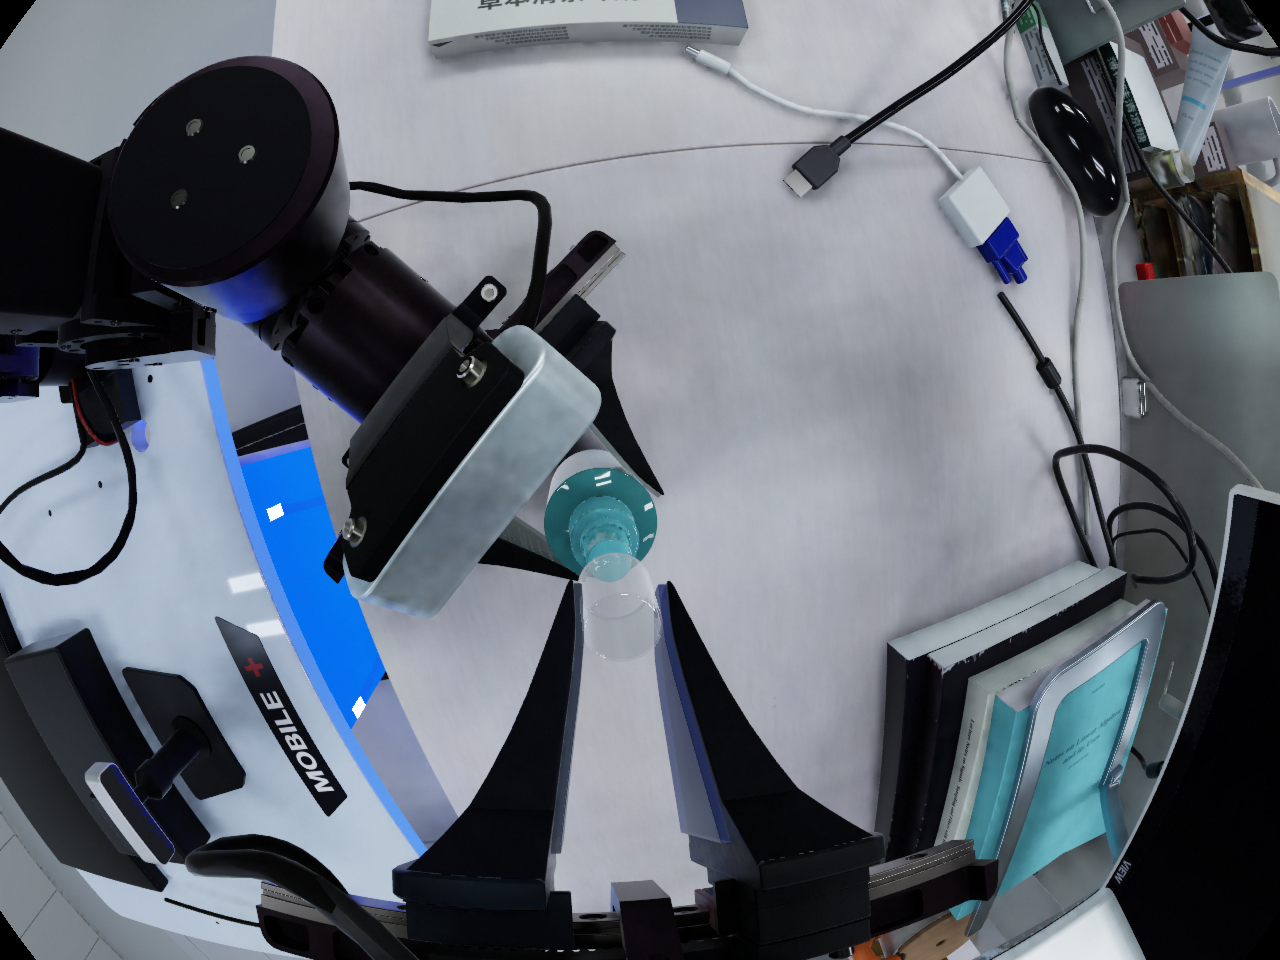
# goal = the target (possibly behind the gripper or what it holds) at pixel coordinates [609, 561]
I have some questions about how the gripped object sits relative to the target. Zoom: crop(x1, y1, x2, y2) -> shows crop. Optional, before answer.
crop(530, 490, 700, 660)
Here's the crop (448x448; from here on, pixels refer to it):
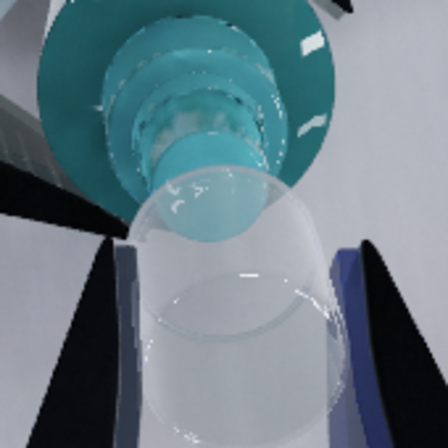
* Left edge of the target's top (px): x=150, y=200
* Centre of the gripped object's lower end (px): x=222, y=255
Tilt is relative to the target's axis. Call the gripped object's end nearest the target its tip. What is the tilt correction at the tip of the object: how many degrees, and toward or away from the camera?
2° away from the camera
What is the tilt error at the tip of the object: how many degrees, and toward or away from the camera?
2° toward the camera
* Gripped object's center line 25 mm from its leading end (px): x=245, y=366
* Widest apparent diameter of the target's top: 119 px
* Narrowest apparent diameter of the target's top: 112 px
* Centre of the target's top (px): x=210, y=188
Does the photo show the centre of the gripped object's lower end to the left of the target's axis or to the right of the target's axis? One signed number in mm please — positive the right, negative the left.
-0.1
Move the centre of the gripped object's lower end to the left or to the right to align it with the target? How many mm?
Right, 0.1 mm
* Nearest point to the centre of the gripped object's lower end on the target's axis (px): x=224, y=258
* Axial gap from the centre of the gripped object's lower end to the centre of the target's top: 22.8 mm
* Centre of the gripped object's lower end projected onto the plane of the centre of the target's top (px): x=208, y=186
